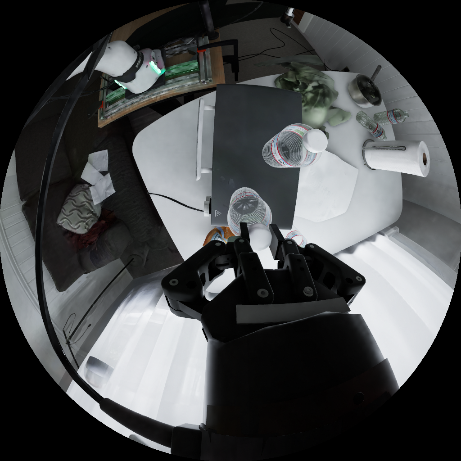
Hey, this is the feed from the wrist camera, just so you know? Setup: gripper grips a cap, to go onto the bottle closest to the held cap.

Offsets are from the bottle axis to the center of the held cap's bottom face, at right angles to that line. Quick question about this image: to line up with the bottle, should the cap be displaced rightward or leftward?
It should be displaced leftward.
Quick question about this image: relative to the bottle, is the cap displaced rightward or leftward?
It's displaced rightward.
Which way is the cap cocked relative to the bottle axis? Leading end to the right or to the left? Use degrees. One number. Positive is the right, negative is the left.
0
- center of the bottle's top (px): (252, 227)
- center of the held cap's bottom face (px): (257, 234)
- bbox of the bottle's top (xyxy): [240, 216, 263, 238]
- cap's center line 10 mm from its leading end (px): (259, 239)
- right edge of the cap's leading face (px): (270, 231)
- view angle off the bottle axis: 21 degrees
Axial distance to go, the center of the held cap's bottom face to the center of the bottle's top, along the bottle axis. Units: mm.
Hard to tell from this far: probably 9 to 29 mm. A closer look would help.
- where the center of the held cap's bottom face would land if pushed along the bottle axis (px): (255, 227)
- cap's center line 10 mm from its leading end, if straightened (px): (258, 238)
